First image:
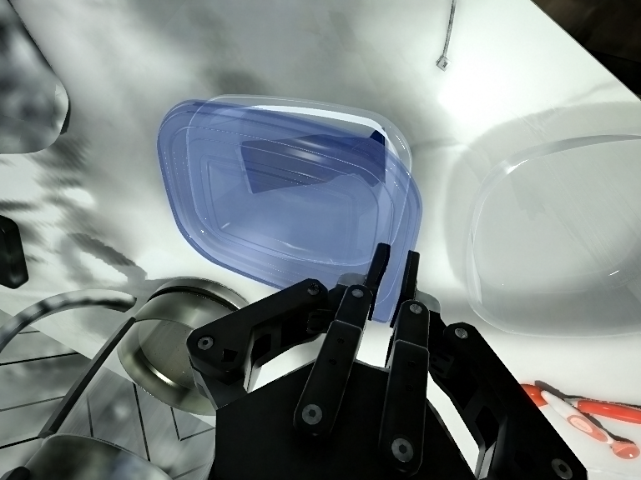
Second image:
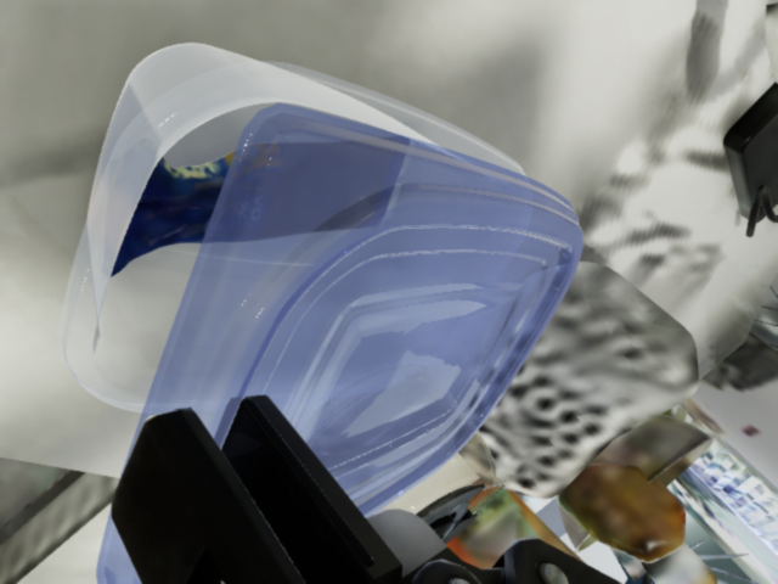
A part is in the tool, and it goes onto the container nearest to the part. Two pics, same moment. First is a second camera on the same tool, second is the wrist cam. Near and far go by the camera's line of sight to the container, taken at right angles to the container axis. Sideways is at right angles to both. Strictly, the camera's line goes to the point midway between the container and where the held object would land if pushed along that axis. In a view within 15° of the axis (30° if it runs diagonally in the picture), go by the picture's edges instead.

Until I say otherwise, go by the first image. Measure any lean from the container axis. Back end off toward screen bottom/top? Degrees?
Toward screen bottom, 7°
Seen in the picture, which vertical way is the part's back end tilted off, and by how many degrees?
Down, 7°
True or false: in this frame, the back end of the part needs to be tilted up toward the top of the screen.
True
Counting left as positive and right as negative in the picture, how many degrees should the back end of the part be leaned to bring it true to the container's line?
-12°
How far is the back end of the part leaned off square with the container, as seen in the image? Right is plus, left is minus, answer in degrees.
-12°
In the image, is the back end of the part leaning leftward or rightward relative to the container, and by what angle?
Leftward, 12°
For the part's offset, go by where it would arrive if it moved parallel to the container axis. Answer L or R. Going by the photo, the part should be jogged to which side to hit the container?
L
